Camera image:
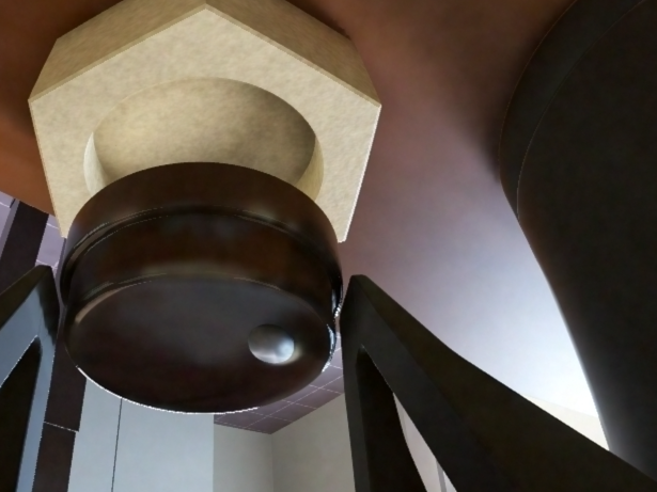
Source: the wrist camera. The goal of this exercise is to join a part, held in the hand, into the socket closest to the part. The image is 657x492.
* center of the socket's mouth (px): [203, 179]
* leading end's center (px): [201, 269]
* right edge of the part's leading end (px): [336, 271]
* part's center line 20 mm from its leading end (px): [199, 343]
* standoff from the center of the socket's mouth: 29.9 mm
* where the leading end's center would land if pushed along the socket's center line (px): [203, 180]
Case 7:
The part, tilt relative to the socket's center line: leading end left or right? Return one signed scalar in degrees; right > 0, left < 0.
1
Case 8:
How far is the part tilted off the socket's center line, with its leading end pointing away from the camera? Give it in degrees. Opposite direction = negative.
3
